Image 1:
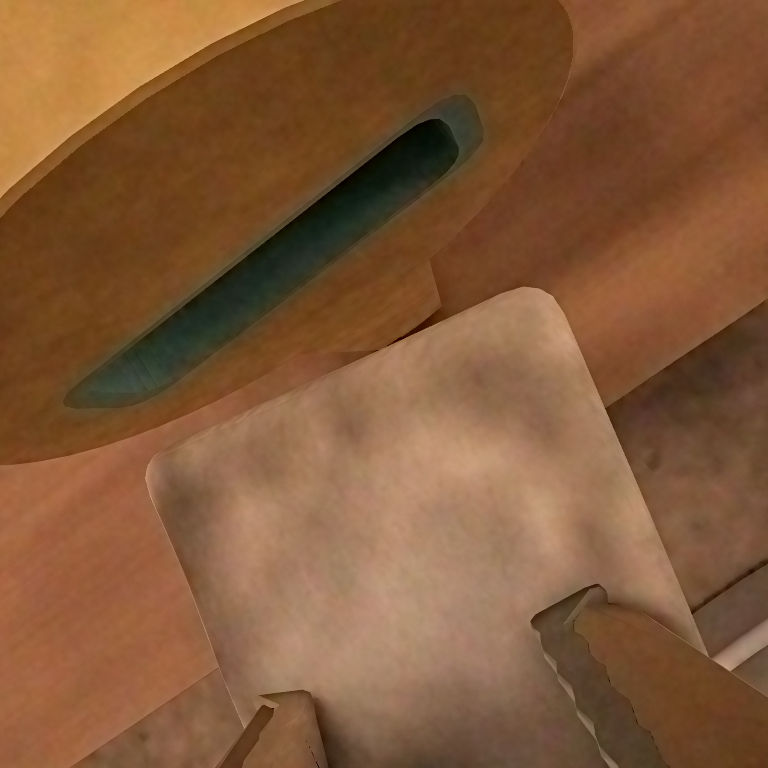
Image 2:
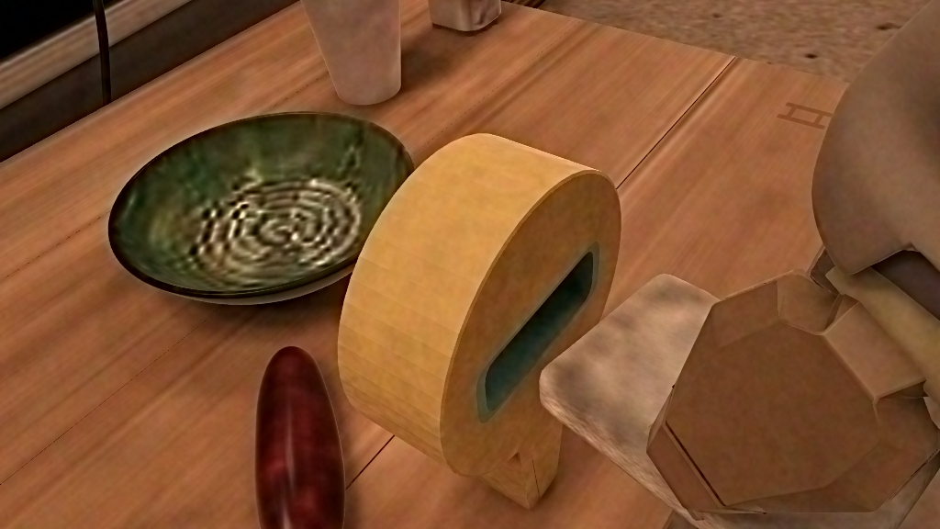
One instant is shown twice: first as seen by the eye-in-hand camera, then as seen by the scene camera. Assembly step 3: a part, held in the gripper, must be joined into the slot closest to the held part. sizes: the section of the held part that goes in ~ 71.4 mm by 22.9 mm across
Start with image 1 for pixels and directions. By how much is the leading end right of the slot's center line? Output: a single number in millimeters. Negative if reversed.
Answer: -0.5
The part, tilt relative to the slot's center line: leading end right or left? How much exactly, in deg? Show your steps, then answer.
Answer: Leading end at [339, 370]
50 mm back along its center line: [462, 666]
If it were straight, that would be at [518, 641]
The difference has a component of 61.8 px left
At about 6.54 px/mm, that's 61.8 / 6.54 = 9.4 mm
Its rear end leans asin(9.4 / 50) = 11° that way, so its leading end points right
Final answer: Right, 11 deg
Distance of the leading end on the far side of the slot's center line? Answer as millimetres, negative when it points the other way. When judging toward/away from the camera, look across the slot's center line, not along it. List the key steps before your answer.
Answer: Image 1: leading end at [339, 370], slot at [277, 270]
Image 2: leading end at [600, 331], slot at [543, 328]
Let g be the gap along the axis, d the offset away from image 1's camera, and s the offset to the right in image 1
s ≈ -0.5 mm
In image 1 it looks 18.6 mm out along the axis: 0.94 g + 0.34 d = 18.6
In image 2 it looks -7.9 mm across the axis (down is positive): 0.76 d - 0.65 s = -7.9
Solving: g = 23.7 mm, d = -10.8 mm
Final answer: -10.8
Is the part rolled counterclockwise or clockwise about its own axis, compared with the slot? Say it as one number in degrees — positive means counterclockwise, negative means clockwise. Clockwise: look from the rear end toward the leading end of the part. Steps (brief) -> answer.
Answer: Across its leading end, its midline runs from [167, 449] to [534, 281]
Matched to the slot, that would run from [164, 449] to [535, 282]
So it's rolled about 2° counterclockwise
Final answer: 2
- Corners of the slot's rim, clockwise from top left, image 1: [71, 391], [439, 105], [464, 160], [157, 393]
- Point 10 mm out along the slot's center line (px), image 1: [307, 315]
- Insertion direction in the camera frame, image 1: [-0.55, -0.82, 0.15]
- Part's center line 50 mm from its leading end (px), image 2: [717, 412]
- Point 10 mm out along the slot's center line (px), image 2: [565, 338]
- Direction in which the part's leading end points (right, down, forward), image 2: [-0.67, -0.48, 0.56]
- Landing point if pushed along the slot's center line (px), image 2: [545, 306]
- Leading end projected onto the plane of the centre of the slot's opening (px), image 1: [262, 253]
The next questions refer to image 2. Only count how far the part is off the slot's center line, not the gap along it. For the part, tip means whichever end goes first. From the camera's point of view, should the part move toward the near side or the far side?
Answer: Toward the far side.
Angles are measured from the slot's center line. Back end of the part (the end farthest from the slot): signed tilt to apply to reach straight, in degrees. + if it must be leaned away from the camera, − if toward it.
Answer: 6°
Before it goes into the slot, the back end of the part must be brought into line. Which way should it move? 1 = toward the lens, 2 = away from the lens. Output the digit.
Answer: 2
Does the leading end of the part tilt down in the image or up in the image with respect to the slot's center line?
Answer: Up
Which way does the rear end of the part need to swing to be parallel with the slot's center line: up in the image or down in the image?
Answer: Up
